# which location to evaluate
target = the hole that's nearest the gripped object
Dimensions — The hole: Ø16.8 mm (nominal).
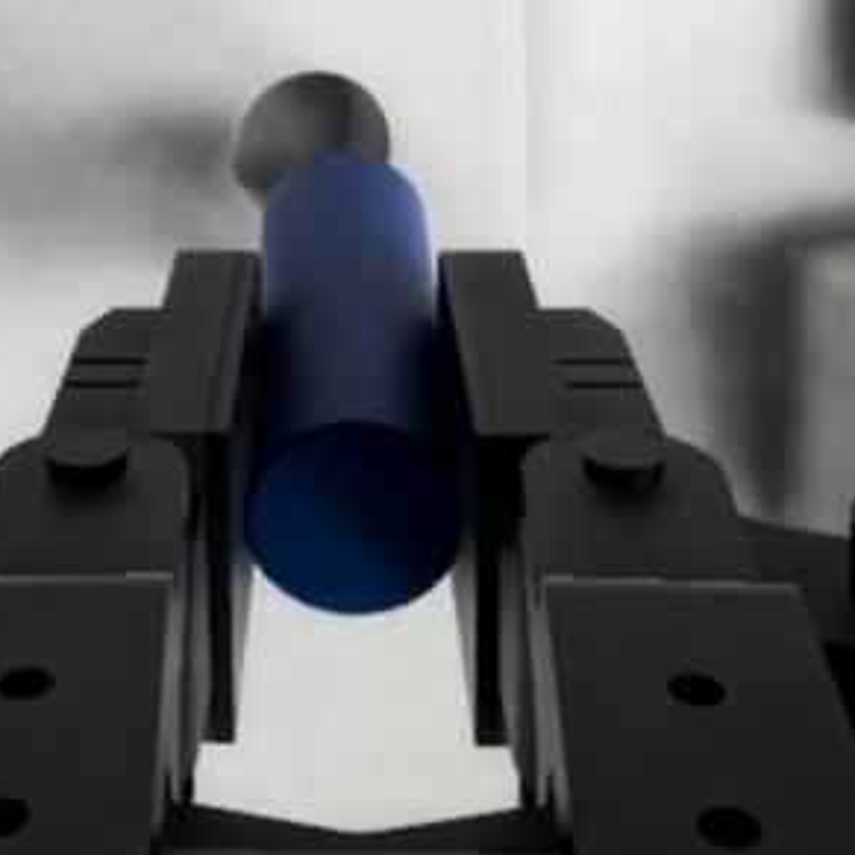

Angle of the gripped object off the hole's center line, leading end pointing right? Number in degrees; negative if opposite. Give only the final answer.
+15

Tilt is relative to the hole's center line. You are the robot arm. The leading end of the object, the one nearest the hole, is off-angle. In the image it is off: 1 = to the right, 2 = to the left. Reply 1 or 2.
1

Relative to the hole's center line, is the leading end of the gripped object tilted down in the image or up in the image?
up

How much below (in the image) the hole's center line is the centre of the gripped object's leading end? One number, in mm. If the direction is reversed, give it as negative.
+4.3

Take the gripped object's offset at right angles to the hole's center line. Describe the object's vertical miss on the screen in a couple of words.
Too far down

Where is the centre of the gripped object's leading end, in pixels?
[344, 227]

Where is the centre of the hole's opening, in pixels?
[311, 151]

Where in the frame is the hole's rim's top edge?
[312, 71]

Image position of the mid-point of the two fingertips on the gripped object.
[351, 395]

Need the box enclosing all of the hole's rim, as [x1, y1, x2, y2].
[232, 73, 389, 230]

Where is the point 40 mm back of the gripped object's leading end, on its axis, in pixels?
[352, 453]

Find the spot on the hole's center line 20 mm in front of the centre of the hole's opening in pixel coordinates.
[368, 208]

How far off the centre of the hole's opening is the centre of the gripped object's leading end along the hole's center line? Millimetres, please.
12.1 mm

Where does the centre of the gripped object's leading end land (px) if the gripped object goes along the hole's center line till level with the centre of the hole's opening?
[311, 191]

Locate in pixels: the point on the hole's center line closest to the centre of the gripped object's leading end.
[344, 184]

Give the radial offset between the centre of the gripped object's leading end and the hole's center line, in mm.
4.3 mm
